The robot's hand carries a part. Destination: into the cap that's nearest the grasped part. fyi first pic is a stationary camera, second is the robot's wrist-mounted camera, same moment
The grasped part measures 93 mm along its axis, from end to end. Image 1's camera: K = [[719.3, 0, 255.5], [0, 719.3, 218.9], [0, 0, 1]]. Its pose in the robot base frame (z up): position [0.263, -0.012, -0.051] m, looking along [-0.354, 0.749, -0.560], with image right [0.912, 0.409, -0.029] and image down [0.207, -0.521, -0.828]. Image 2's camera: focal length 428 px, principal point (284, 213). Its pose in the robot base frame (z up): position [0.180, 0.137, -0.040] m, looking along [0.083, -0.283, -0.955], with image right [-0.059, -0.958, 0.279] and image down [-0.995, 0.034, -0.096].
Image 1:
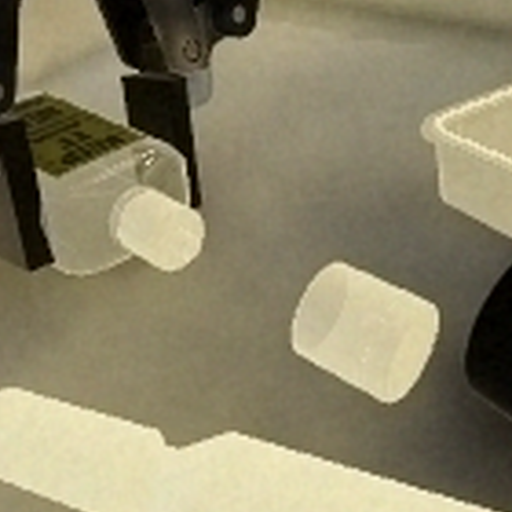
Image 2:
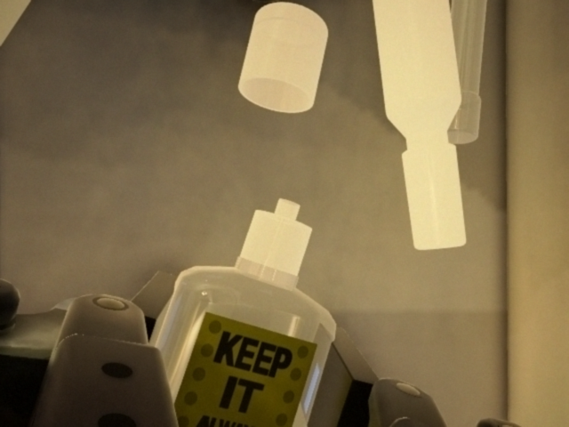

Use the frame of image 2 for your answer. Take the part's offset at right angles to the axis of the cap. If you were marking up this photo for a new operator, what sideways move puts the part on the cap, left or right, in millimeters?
Left, 10 mm

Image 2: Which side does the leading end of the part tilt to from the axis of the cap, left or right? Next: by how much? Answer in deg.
6° right

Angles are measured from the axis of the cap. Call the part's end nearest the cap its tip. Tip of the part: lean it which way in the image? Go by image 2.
Left

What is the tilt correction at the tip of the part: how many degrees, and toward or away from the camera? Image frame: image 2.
2° away from the camera

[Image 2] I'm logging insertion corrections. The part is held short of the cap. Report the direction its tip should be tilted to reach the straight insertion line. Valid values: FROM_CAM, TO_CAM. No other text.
FROM_CAM

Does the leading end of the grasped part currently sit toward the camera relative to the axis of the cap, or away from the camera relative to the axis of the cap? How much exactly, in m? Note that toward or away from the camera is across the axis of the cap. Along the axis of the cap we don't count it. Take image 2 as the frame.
0.006 m toward

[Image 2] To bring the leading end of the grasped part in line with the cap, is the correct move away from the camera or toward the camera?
Away

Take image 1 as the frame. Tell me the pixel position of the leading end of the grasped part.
(191, 247)

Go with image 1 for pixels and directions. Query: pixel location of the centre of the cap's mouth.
(322, 309)

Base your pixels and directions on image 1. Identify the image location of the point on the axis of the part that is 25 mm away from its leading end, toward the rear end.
(128, 212)

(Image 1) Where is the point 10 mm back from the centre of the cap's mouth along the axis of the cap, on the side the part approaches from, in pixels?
(286, 291)

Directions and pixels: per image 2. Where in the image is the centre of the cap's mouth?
(275, 95)

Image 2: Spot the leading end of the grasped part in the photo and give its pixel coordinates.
(289, 202)

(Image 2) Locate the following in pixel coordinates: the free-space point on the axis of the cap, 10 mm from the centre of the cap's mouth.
(268, 127)

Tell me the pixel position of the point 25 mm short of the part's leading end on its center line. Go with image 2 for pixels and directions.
(259, 292)

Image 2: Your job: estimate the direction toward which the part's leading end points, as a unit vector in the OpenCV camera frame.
[0.31, -0.94, 0.12]

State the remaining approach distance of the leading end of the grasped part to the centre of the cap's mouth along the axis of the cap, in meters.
0.031 m

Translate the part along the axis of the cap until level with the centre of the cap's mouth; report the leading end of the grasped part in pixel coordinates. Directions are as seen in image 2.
(312, 95)

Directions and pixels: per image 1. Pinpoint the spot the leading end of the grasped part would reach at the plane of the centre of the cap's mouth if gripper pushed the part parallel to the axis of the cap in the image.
(298, 302)

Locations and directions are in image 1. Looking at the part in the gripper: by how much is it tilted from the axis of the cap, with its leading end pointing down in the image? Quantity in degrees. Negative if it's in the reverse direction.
2
